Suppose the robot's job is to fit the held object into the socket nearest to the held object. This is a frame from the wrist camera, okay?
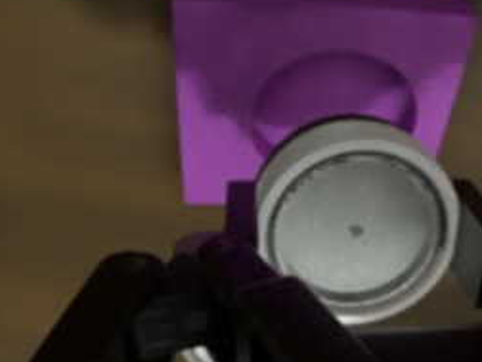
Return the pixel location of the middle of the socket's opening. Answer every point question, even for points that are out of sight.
x=333, y=122
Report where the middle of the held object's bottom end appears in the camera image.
x=346, y=203
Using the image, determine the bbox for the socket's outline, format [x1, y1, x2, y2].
[248, 50, 417, 182]
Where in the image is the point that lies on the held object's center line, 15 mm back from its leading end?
x=354, y=226
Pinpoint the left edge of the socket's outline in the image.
x=250, y=137
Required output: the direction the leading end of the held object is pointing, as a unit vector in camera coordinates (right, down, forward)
[-0.04, -0.47, 0.88]
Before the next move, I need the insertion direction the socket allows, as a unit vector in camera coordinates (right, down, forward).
[-0.03, -0.76, 0.65]
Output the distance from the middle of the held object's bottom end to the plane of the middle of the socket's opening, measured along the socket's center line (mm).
40.4 mm
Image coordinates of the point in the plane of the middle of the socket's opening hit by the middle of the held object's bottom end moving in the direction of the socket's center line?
x=331, y=120
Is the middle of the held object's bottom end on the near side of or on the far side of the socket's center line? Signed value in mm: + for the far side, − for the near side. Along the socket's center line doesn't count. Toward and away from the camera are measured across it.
-1.0
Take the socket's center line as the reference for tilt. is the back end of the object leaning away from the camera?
no
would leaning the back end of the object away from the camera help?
yes
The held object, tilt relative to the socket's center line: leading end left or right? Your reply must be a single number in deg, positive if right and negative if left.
-5
